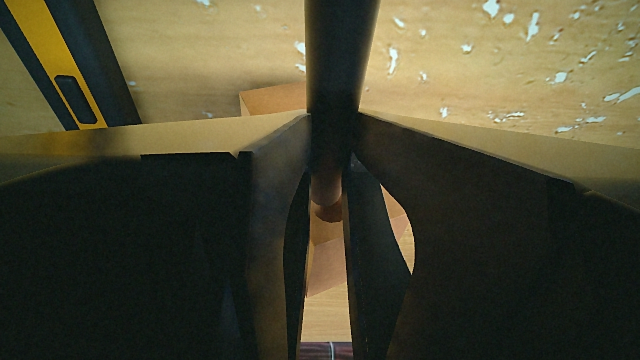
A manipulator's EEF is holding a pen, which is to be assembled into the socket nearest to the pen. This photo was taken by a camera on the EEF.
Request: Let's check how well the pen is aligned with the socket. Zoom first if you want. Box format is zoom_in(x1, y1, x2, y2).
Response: zoom_in(250, 90, 440, 280)
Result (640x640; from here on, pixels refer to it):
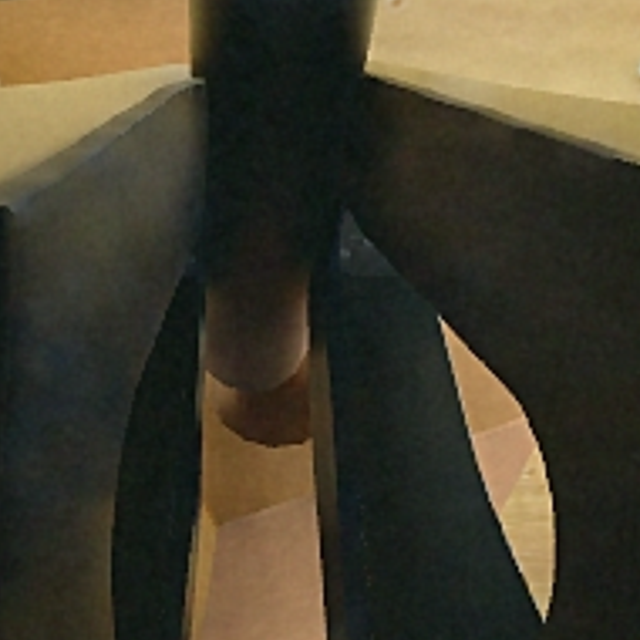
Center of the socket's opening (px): (272, 394)
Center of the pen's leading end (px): (250, 344)
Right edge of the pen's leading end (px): (305, 353)
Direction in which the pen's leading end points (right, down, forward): [-0.02, 0.43, 0.90]
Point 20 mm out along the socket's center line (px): (299, 259)
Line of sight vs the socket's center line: 37°
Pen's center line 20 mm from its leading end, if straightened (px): (274, 197)
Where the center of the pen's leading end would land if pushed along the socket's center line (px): (245, 377)
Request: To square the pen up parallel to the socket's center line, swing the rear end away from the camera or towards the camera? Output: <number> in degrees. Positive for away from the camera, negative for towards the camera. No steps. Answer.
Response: 16
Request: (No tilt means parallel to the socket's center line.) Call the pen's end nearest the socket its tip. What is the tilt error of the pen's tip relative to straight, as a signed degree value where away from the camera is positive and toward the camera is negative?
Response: +16°
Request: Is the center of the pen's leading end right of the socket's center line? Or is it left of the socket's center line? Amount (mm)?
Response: 3 mm left
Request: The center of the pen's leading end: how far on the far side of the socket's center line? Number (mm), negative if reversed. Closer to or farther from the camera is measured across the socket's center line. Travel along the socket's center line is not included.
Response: 1
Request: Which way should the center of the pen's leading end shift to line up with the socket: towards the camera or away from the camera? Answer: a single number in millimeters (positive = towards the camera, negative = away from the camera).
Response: 1
